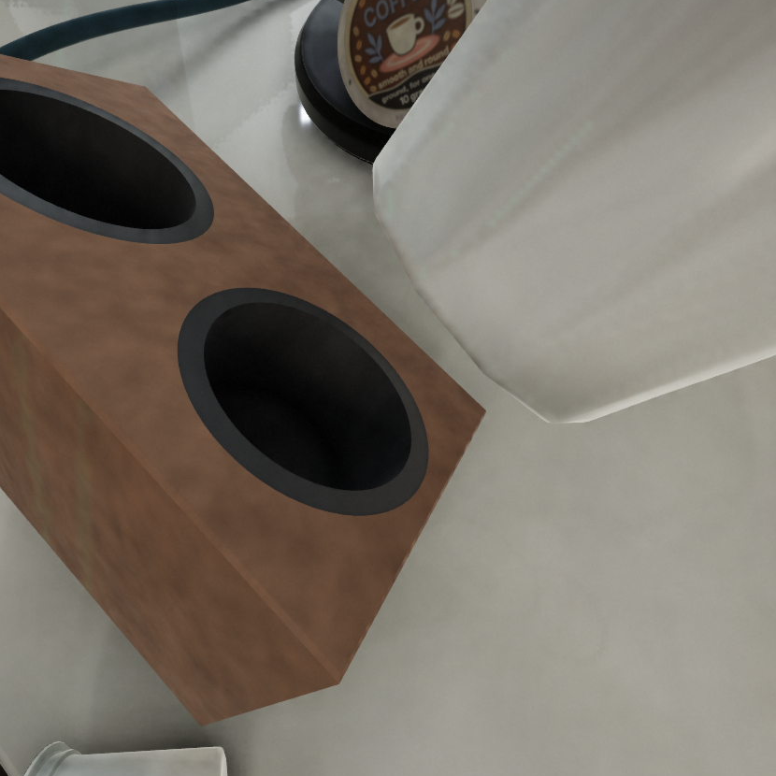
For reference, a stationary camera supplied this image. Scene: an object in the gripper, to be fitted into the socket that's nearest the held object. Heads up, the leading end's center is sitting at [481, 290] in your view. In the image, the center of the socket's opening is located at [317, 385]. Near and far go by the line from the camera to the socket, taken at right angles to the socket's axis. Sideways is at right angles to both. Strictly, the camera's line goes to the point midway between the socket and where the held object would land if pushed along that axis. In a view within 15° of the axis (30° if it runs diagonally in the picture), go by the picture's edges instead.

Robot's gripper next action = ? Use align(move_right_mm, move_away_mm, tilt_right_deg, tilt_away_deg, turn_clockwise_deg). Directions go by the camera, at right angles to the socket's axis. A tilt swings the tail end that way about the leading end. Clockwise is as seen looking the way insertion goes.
align(-8.8, 12.3, -9, 0, 0)
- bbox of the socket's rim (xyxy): [203, 302, 410, 490]
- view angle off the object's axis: 77 degrees
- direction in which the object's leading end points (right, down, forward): [-0.59, 0.47, 0.66]
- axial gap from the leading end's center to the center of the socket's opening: 34.9 mm
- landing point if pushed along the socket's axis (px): [325, 448]
